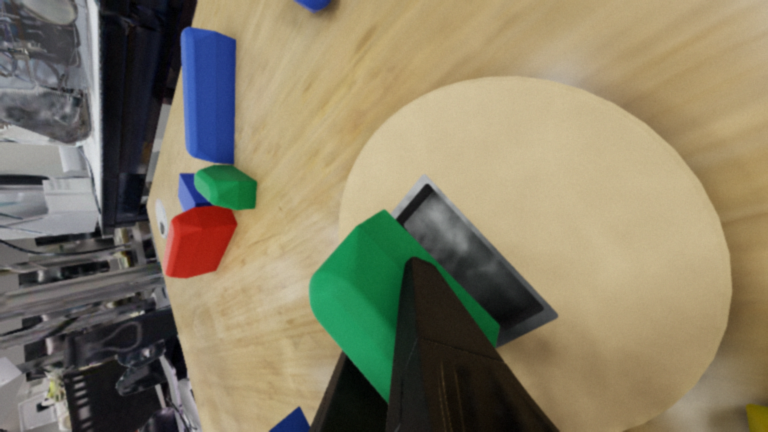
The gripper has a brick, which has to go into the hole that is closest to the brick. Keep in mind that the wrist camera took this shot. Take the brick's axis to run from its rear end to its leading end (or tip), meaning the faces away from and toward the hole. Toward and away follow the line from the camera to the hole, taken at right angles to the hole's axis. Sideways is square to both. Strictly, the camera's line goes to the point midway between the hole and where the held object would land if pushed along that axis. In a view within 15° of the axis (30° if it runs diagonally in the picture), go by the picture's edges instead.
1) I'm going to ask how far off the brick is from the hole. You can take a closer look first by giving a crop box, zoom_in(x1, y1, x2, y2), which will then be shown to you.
zoom_in(240, 72, 600, 432)
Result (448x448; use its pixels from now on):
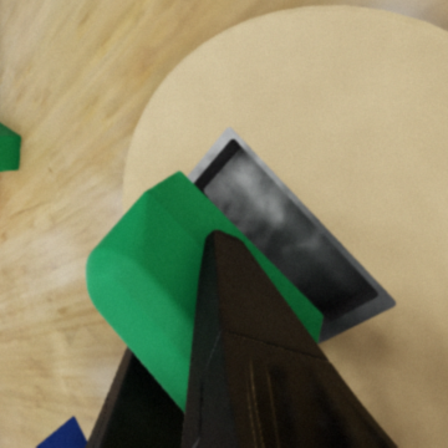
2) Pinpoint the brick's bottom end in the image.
[220, 261]
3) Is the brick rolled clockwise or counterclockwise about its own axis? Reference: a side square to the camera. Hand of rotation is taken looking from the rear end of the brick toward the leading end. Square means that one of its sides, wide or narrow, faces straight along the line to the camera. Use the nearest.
clockwise
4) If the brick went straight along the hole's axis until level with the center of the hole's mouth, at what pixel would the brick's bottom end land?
[234, 252]
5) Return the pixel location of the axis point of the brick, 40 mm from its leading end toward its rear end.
[153, 351]
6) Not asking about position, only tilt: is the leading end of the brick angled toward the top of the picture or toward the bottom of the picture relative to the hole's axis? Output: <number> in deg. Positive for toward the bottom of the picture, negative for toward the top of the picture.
-13
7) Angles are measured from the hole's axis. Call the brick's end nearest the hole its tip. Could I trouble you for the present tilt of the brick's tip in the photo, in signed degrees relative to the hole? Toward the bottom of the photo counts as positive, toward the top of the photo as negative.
-13°
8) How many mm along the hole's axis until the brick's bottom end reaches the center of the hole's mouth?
11 mm
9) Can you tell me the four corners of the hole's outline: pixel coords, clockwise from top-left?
[232, 137], [380, 295], [295, 340], [182, 196]
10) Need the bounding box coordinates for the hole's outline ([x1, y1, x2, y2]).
[182, 137, 380, 340]
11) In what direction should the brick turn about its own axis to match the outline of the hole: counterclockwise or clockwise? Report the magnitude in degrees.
counterclockwise, 2°
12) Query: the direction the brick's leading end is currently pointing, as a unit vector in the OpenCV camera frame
[0.52, -0.35, 0.78]
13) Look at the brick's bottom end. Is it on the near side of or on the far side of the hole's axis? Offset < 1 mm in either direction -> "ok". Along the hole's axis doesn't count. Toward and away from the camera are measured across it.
far side
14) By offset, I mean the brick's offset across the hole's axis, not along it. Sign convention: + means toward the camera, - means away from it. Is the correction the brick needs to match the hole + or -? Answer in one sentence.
The correction is +.
